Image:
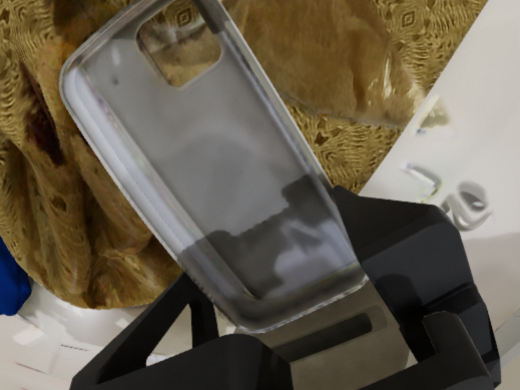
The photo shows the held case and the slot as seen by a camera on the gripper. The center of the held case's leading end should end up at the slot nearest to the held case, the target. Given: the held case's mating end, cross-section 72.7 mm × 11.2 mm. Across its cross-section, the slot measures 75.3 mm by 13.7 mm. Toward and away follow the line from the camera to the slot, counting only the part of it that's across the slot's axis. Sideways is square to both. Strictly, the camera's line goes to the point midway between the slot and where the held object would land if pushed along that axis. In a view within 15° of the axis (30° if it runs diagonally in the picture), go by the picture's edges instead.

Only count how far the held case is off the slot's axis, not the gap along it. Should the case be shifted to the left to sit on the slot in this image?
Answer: Yes
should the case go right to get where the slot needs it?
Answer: no
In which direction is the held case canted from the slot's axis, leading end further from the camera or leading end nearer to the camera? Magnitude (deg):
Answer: 14.4 degrees nearer
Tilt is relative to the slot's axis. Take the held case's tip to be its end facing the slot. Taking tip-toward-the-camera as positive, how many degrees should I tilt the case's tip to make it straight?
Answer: -14.4 degrees
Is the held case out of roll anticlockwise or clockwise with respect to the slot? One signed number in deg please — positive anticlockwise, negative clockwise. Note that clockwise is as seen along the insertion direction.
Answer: 0.2
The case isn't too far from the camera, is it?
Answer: No, it isn't.
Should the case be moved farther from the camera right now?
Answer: Yes
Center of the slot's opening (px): (308, 345)
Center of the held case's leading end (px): (311, 306)
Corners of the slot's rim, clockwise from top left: (251, 355), (366, 310), (373, 330), (252, 374)
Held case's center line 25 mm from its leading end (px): (283, 268)
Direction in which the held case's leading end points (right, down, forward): [0.50, 0.79, 0.36]
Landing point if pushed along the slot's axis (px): (340, 341)
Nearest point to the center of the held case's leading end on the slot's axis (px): (275, 311)
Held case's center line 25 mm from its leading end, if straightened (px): (287, 276)
